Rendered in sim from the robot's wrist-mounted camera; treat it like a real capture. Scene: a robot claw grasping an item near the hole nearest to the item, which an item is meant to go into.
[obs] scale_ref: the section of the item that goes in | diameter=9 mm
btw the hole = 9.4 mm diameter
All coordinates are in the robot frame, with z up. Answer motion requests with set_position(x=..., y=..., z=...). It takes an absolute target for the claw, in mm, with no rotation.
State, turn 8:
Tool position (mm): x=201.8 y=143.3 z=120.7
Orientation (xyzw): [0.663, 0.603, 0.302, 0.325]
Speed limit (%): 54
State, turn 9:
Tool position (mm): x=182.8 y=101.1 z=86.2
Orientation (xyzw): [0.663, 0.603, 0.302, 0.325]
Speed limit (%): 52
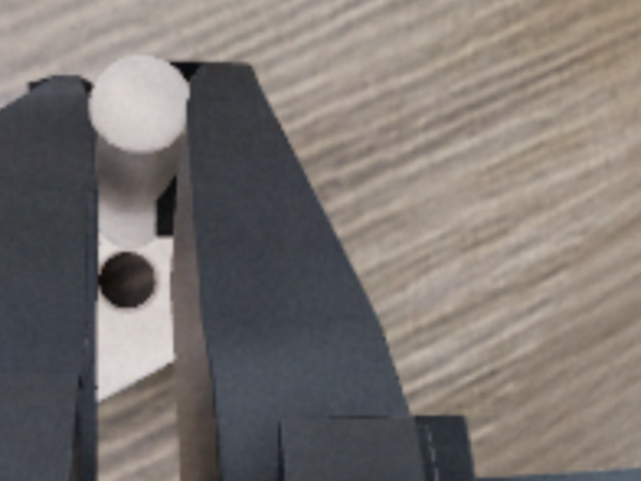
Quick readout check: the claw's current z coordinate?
86.2

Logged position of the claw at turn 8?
x=201.8 y=143.3 z=120.7

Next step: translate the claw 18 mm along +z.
set_position(x=182.8, y=101.1, z=104.2)
